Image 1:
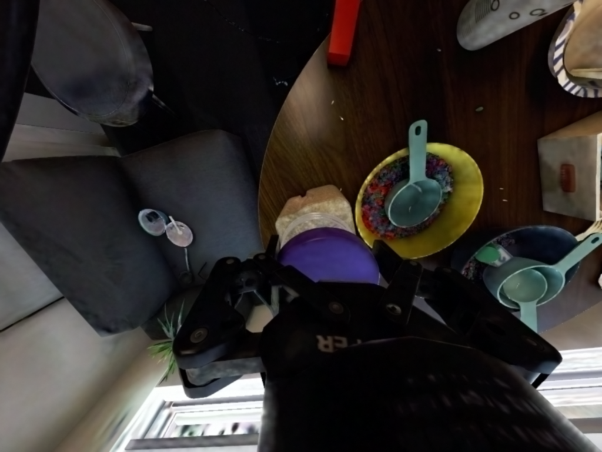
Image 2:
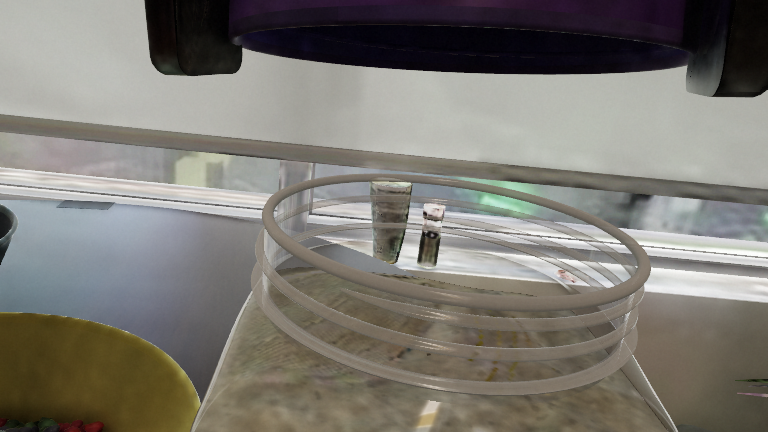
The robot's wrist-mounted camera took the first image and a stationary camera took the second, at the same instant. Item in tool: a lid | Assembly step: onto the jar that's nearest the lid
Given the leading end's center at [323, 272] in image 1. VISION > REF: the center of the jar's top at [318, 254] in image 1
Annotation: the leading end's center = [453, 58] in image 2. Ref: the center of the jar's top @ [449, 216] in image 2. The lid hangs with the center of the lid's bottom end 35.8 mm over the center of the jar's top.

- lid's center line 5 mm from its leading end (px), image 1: [324, 276]
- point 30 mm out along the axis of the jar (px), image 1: [319, 270]
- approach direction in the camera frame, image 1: [0.06, -0.36, 0.93]
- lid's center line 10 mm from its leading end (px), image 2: [457, 9]
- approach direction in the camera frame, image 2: [-0.10, 0.95, 0.28]
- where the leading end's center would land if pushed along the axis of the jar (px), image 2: [433, 216]
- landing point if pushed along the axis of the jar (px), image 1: [321, 253]

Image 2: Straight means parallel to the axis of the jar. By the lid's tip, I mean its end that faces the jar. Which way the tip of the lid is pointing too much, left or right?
It points too much to the right.

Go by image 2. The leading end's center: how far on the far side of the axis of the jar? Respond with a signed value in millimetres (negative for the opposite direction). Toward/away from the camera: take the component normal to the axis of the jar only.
-1.3

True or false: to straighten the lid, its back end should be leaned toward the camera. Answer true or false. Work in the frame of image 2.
true

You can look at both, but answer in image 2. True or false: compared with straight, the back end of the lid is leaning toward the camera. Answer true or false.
false

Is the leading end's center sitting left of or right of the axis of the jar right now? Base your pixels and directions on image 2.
left

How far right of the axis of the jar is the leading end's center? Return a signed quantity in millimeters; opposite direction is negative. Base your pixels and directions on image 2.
-3.8

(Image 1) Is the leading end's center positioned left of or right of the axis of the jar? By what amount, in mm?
right, 3.8 mm

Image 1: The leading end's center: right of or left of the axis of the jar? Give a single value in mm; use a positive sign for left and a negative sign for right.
-3.8
